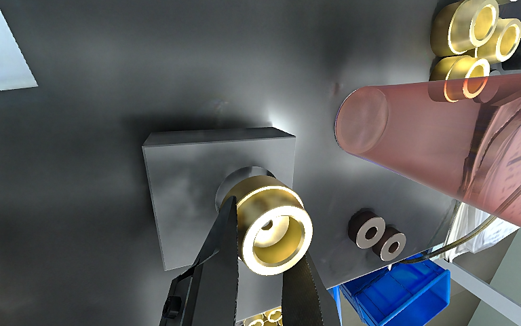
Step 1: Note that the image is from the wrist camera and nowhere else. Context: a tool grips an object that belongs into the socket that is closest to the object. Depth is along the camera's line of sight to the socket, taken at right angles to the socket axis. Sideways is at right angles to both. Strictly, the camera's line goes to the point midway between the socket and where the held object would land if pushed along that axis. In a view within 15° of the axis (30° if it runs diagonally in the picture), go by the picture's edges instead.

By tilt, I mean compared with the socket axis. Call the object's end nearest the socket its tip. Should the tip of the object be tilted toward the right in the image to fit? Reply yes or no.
yes
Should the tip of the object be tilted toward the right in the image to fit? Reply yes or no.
yes
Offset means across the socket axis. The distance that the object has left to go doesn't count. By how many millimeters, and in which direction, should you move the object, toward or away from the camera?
3.0 mm away from the camera
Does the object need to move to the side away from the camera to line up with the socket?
Yes
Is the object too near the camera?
Yes
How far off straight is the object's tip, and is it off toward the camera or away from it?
3°, away from the camera
